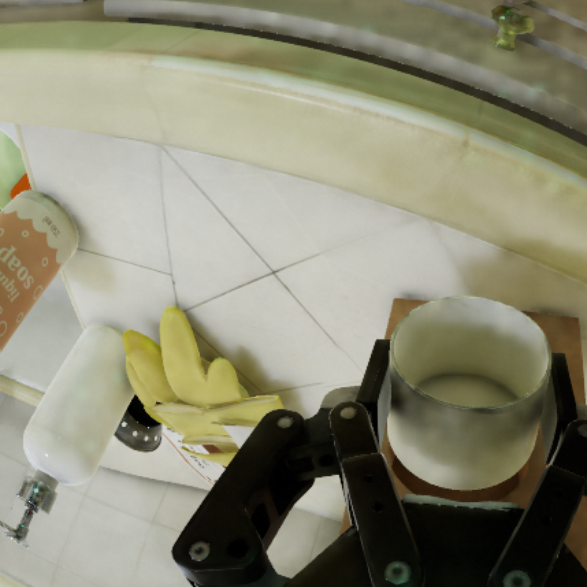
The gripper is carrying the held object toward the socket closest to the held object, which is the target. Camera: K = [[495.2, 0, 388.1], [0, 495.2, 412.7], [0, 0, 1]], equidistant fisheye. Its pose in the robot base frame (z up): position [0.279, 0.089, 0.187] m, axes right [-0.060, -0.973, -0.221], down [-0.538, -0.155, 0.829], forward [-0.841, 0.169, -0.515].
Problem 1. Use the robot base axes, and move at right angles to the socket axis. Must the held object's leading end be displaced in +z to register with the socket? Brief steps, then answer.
Move right ≈ -0.1 mm, along [0.00, -1.00, -0.04]
Move away from the camera ≈ 5.6 mm, along [0.00, 0.04, -1.00]
z: -0.1 × -0.04 + 5.6 × -1.0 = -5.6 mm
So: No
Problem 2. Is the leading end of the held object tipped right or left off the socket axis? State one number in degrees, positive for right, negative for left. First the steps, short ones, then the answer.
Leading end at [461, 429]
50 mm back along its center line: [468, 354]
If it were straight, that would be at [470, 352]
The difference has a component of 1.6 px left
At about 2.99 px/mm, that's 1.6 / 2.99 = 0.5 mm
Its tail end leans asin(0.5 / 50) = 1° that way, so its leading end points right
So: 1
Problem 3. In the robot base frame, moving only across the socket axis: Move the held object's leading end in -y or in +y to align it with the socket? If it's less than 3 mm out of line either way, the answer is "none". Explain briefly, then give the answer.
Move right ≈ -0.1 mm, along [0.00, -1.00, -0.04]
Move away from the camera ≈ 5.6 mm, along [0.00, 0.04, -1.00]
y: -0.1 × -1.0 + 5.6 × 0.04 = 0.3 mm
So: none
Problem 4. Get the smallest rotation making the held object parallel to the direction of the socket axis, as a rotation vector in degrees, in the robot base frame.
[0, 1, -1]
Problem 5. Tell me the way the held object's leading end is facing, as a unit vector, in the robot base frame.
[-1.00, -0.01, -0.02]
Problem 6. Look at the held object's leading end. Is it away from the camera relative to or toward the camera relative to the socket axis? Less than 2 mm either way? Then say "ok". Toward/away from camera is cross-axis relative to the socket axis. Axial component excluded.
Toward
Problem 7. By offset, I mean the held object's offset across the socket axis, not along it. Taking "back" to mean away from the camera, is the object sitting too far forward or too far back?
too far forward
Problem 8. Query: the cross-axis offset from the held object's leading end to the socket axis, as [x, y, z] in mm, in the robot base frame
[0.0, 0.3, -5.6]
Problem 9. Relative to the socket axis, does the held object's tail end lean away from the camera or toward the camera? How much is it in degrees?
Toward, 1 degree
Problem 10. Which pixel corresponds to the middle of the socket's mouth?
[459, 446]
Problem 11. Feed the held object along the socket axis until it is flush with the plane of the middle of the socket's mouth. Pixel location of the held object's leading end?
[457, 457]
